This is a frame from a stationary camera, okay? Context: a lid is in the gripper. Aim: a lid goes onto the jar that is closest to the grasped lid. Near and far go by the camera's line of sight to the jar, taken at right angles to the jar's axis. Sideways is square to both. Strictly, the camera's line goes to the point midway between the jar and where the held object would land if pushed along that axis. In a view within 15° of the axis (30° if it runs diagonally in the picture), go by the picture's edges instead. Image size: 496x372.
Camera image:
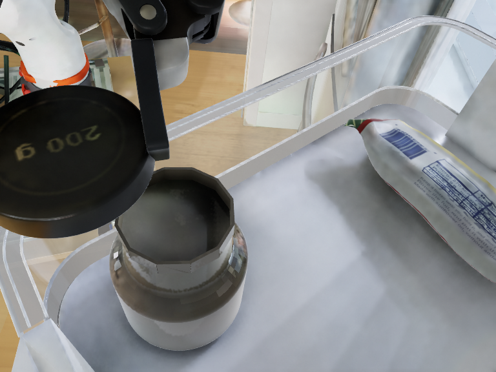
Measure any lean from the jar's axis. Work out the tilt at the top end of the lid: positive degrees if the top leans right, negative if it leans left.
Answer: -2°

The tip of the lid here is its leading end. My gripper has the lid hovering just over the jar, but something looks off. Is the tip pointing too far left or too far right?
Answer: Too far right.

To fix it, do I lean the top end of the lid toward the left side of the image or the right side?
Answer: Right side

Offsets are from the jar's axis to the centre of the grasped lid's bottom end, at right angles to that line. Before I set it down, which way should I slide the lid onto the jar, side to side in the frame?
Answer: Right
